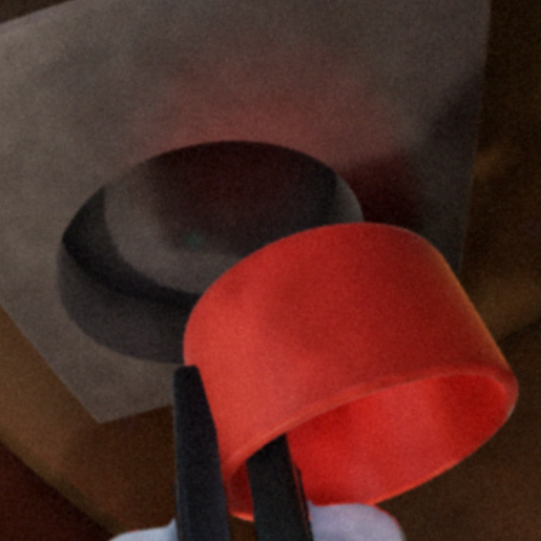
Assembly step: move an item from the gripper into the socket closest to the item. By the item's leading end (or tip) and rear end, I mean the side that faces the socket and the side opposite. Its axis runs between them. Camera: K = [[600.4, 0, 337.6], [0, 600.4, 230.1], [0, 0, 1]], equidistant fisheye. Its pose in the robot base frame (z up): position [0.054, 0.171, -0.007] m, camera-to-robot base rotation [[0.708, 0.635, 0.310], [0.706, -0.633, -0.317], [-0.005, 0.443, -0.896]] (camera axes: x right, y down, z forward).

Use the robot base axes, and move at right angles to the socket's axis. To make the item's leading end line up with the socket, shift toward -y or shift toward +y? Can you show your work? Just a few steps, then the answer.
Move to the right ≈ -15.5 mm, along [0.52, 0.81, -0.27]
Move away from the viewer ≈ -11.8 mm, along [0.72, -0.59, -0.37]
y: -15.5 × 0.81 + -11.8 × -0.59 = -5.6 mm
Final answer: -y

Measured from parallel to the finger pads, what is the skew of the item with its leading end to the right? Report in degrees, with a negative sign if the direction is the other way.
-7

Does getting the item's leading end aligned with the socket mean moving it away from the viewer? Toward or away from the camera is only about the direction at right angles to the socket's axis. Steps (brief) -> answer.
Leading end at [316, 314], socket at [214, 272]
Gap along the axis ≈ 7.5 mm
Pushed straight in, it lands at [305, 285]
Its miss has a component of 39.9 px away from the viewer
Scale that way ≈ 3.38 px/mm
Offset = 39.9 / 3.38 = 11.8 mm
Final answer: no

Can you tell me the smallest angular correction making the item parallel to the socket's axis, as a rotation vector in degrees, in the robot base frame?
[0, 0, 0]

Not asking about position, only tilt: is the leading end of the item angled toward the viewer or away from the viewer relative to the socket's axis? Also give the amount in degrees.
0°

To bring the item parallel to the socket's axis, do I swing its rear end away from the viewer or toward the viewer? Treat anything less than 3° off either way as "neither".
neither

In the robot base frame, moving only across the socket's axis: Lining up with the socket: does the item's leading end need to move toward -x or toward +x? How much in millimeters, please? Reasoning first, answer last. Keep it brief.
Move to the right ≈ -15.5 mm, along [0.52, 0.81, -0.27]
Move away from the viewer ≈ -11.8 mm, along [0.72, -0.59, -0.37]
x: -15.5 × 0.52 + -11.8 × 0.72 = -16.6 mm
Final answer: -x, 16.6 mm

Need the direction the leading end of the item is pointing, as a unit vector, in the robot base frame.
[-0.46, 0.00, -0.89]
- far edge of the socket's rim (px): [248, 352]
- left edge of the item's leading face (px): [191, 354]
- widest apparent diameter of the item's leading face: 263 px
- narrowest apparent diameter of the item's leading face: 151 px
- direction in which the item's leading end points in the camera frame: [-0.32, -0.69, 0.65]
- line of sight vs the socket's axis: 49°
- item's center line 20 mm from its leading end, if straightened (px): [351, 403]
